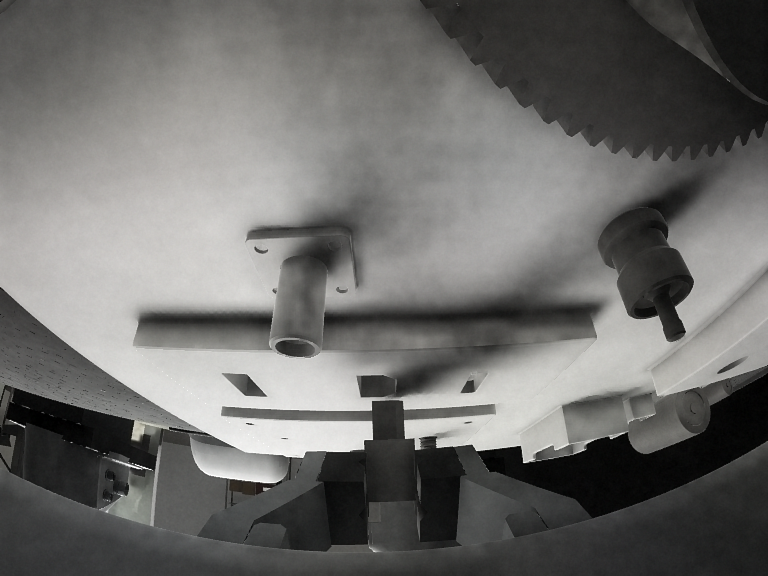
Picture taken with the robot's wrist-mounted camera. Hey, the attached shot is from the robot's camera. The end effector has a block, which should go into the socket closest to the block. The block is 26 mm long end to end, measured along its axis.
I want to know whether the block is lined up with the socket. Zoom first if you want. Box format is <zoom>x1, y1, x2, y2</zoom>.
<zoom>270, 356, 490, 576</zoom>
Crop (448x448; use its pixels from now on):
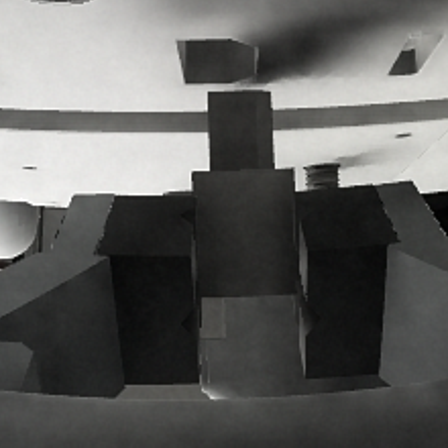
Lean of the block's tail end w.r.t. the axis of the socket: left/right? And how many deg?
1° right
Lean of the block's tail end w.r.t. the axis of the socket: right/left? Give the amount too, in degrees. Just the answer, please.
1° right
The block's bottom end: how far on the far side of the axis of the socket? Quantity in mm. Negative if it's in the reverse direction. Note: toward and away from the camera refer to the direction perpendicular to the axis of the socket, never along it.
3.4
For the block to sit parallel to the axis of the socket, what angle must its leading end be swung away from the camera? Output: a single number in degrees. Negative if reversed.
10
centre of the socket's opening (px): [218, 64]
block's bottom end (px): [238, 97]
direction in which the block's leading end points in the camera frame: [-0.03, -0.91, 0.42]
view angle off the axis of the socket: 71°
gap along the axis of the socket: 3.8 mm
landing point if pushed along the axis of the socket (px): [238, 71]
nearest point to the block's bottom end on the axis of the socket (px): [218, 91]
